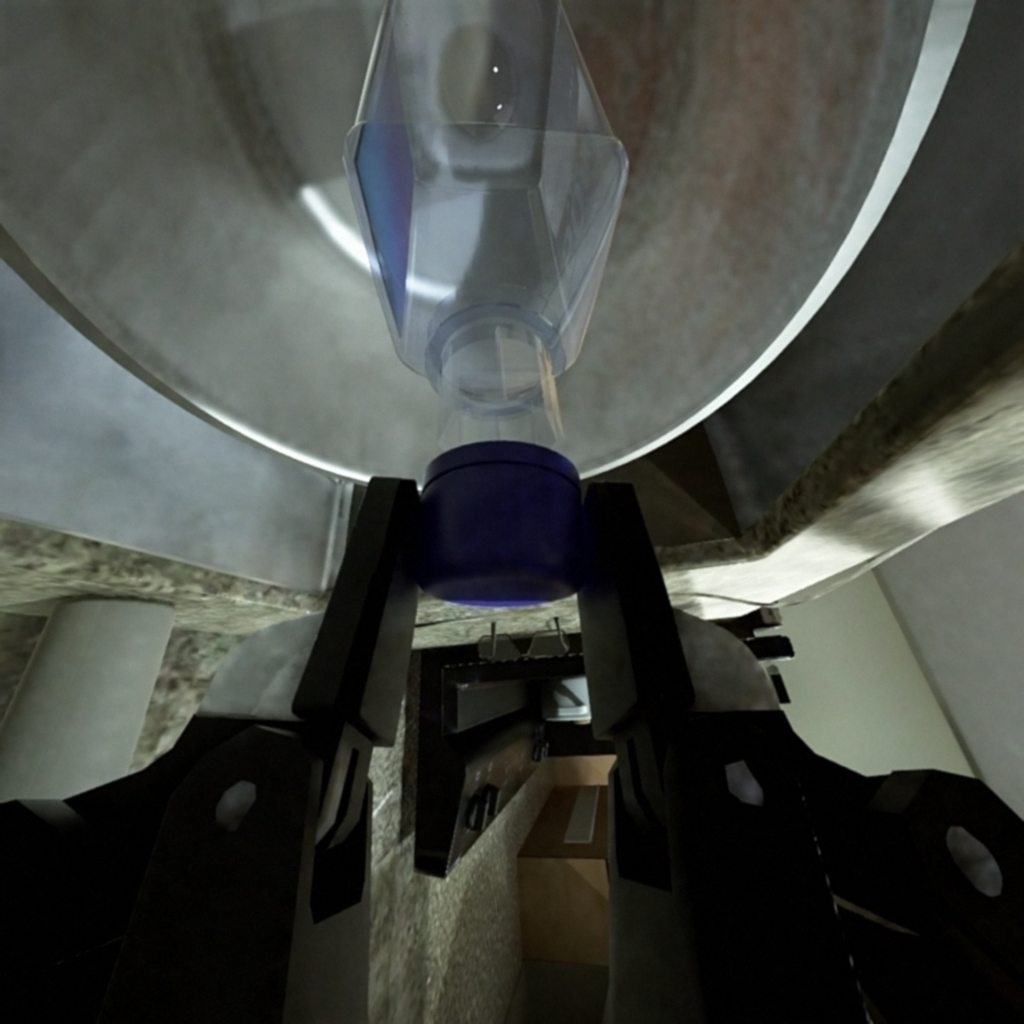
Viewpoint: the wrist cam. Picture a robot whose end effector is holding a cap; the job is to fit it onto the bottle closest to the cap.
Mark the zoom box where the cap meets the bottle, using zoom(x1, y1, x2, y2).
zoom(380, 350, 680, 650)
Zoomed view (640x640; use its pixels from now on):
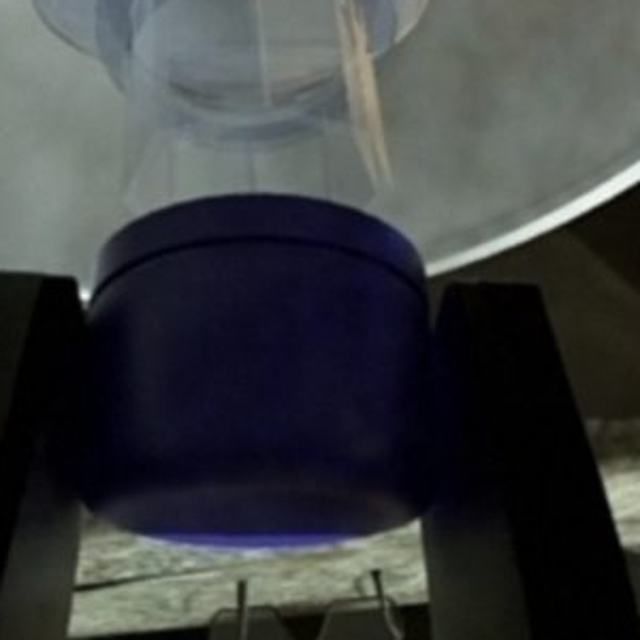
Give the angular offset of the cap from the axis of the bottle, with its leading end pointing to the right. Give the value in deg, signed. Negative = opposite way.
3
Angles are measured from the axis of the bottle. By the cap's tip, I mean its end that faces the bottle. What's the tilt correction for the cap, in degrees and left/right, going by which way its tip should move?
3° left
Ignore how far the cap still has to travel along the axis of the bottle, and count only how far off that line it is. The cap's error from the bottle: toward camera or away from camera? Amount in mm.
Away from camera, 3 mm.
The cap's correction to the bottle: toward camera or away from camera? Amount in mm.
Toward camera, 3 mm.
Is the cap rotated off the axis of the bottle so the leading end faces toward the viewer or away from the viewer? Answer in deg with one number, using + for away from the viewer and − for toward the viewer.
1
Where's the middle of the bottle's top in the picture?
[259, 197]
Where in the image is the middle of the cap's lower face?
[259, 292]
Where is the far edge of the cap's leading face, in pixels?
[264, 360]
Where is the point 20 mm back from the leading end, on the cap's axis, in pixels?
[259, 498]
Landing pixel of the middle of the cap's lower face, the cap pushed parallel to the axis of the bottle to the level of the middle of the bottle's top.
[254, 214]
